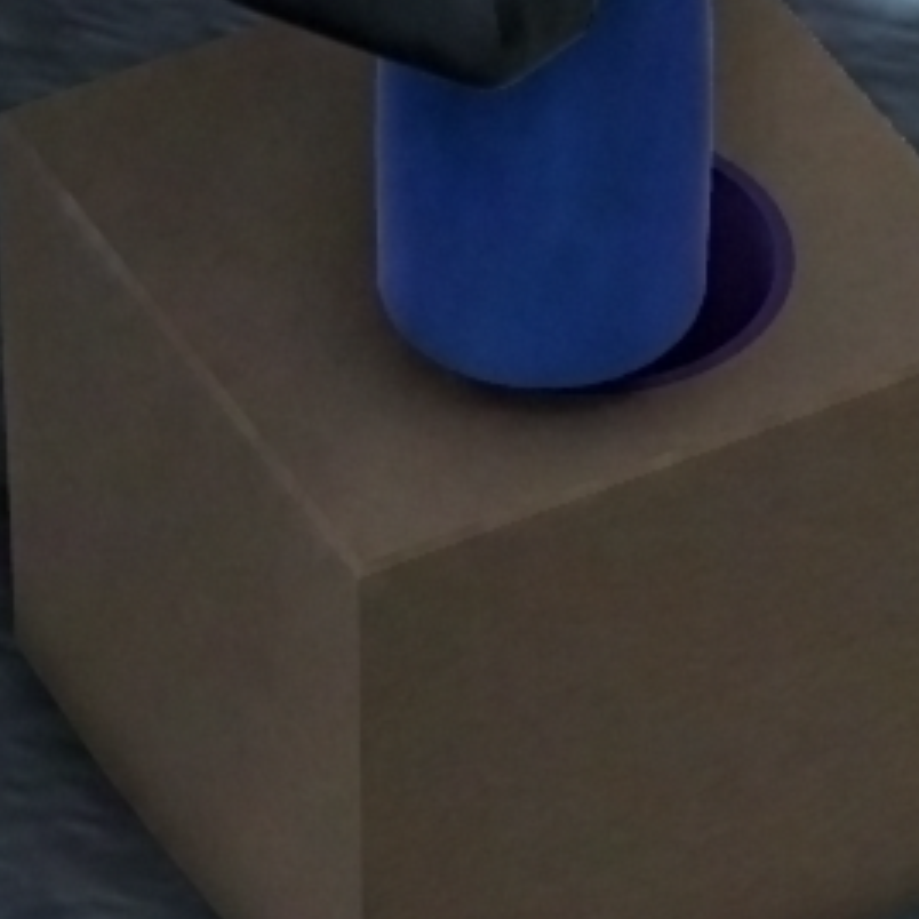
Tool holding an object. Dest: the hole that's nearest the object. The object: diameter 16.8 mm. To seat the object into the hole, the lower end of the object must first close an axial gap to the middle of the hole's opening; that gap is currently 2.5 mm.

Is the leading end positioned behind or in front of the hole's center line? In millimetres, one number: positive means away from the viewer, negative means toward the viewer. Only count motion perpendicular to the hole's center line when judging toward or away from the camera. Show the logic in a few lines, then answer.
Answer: Leading end at [542, 279], hole at [587, 256]
Gap along the axis ≈ 2.5 mm
Pushed straight in, it lands at [542, 316]
Its miss has a component of 60.3 px toward the viewer
Scale that way ≈ 12.91 px/mm
Offset = 60.3 / 12.91 = 4.7 mm
Final answer: -4.7
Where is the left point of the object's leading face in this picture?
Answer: [377, 276]
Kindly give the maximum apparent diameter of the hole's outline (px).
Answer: 378
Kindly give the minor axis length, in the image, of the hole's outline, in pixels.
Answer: 247
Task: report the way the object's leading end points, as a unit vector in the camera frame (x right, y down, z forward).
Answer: [-0.07, 0.70, 0.71]
